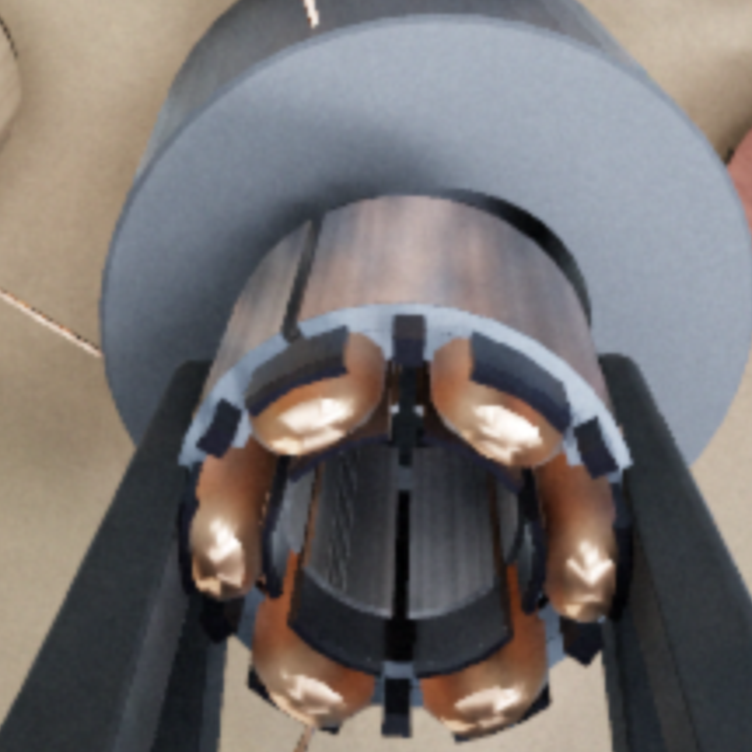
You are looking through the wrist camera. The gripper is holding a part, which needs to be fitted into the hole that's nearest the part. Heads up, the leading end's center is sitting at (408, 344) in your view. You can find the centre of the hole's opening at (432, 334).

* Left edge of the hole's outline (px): (273, 361)
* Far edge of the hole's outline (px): (454, 465)
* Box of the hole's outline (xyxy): [271, 187, 590, 467]
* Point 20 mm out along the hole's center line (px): (452, 442)
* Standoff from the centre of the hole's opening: 12 mm
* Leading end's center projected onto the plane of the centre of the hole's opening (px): (400, 286)
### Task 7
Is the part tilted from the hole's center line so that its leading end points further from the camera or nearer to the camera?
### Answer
Further
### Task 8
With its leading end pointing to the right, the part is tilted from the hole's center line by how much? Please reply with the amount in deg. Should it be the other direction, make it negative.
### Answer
5
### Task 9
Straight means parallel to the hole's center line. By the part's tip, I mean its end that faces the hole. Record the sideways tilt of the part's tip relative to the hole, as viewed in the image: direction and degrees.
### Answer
Right, 5°
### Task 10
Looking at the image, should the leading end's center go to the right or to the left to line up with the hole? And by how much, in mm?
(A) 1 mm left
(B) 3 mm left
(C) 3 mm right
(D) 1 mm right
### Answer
C
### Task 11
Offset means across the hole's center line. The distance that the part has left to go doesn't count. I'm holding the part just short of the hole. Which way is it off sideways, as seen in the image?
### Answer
Left.
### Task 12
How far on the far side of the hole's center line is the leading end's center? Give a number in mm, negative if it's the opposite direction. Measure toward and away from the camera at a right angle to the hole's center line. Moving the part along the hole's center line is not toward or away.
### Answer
-7
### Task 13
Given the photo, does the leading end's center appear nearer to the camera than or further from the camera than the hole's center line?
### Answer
Nearer
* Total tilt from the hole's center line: 7 degrees
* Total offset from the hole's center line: 8 mm
